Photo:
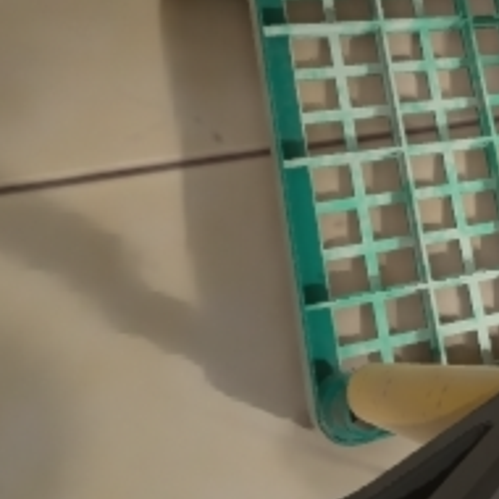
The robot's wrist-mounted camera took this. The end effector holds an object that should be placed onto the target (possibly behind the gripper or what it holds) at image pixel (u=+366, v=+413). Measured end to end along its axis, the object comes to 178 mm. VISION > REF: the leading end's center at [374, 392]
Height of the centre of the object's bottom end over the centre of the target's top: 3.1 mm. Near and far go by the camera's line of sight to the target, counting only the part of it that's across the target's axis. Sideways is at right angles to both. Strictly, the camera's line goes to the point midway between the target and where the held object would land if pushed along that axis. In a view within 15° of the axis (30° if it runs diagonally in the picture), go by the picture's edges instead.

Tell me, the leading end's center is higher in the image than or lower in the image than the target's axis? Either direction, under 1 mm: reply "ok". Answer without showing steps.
Higher
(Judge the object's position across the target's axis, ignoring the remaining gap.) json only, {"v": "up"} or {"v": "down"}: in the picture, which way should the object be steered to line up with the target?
{"v": "down"}
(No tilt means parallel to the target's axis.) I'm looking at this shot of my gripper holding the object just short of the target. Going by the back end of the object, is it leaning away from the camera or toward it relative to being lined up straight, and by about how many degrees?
Toward the camera, 3.6°
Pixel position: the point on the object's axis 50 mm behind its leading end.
[409, 399]
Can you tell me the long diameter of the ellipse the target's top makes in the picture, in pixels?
48 px
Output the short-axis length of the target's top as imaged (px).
43 px
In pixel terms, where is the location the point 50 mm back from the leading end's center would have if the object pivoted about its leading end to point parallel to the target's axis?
[419, 406]
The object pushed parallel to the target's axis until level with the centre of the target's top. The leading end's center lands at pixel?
[372, 391]
